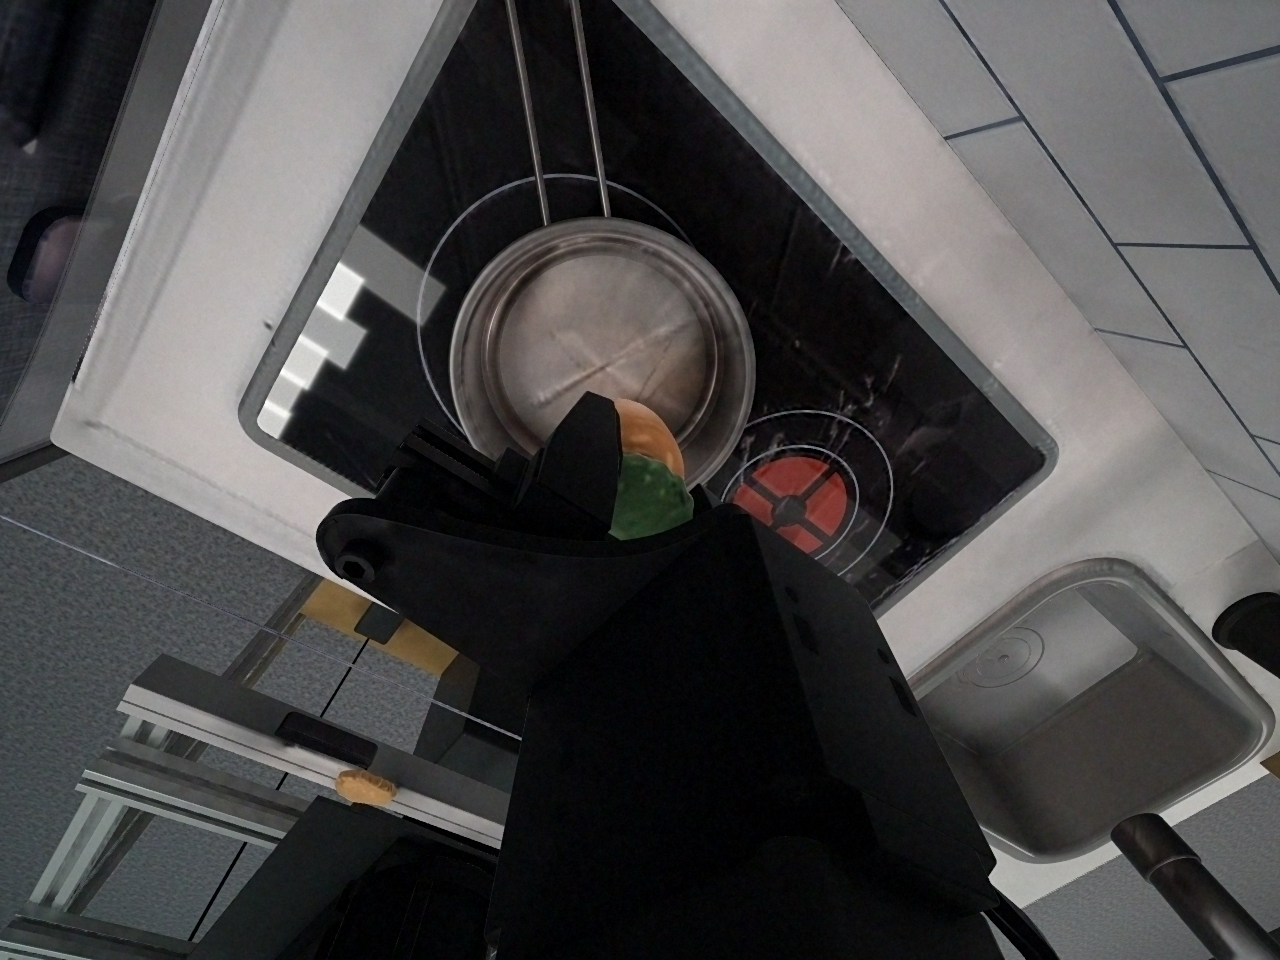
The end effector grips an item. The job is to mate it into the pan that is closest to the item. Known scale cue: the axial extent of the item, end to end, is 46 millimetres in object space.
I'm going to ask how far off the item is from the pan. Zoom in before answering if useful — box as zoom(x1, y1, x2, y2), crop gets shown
zoom(270, 80, 960, 770)
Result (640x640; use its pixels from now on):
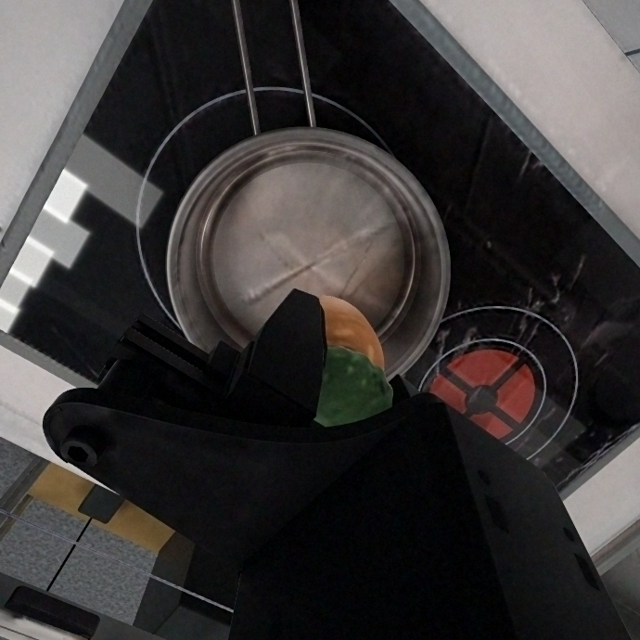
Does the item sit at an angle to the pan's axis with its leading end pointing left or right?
Left
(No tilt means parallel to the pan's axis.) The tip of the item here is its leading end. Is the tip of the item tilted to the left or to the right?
The tip is tilted to the left.
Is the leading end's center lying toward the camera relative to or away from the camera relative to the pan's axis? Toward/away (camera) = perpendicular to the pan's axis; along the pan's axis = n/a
Away
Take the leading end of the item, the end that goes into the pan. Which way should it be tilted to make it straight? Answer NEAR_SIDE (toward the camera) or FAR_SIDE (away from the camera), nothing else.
NEAR_SIDE
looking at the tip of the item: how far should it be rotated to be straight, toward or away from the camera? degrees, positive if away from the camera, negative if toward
-2°
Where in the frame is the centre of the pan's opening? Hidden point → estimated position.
(309, 285)
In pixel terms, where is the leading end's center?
(320, 350)
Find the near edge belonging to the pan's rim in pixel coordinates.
(302, 139)
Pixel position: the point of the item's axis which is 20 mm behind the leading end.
(326, 374)
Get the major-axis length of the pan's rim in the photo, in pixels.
266
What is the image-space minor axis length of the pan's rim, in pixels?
257
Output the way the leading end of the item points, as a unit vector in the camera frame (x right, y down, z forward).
[-0.13, -0.40, 0.91]
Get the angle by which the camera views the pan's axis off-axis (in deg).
16
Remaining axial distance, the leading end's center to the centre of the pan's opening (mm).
14.4 mm
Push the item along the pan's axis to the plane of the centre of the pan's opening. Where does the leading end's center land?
(319, 334)
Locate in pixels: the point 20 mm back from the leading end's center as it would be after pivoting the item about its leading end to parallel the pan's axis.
(322, 377)
